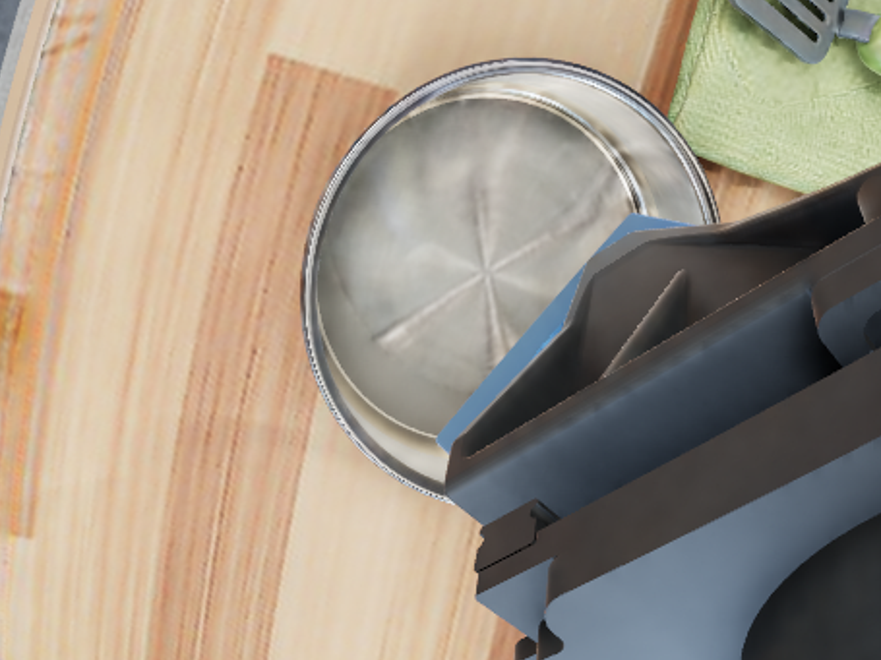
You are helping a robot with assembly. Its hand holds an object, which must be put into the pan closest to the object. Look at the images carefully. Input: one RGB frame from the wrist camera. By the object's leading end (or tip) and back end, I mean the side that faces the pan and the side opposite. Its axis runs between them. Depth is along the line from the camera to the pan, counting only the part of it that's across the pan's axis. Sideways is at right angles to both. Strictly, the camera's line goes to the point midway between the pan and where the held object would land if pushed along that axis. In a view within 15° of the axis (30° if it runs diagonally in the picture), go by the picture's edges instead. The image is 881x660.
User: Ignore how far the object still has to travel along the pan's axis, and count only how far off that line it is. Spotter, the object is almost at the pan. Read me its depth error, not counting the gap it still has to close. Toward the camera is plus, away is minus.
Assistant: -9.5 mm

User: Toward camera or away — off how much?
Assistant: 9.5 mm away from the camera.

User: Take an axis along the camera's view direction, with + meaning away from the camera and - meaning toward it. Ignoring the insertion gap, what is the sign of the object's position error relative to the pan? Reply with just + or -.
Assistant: +

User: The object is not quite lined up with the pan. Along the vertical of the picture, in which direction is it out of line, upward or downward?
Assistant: Downward

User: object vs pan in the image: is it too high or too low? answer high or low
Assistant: low
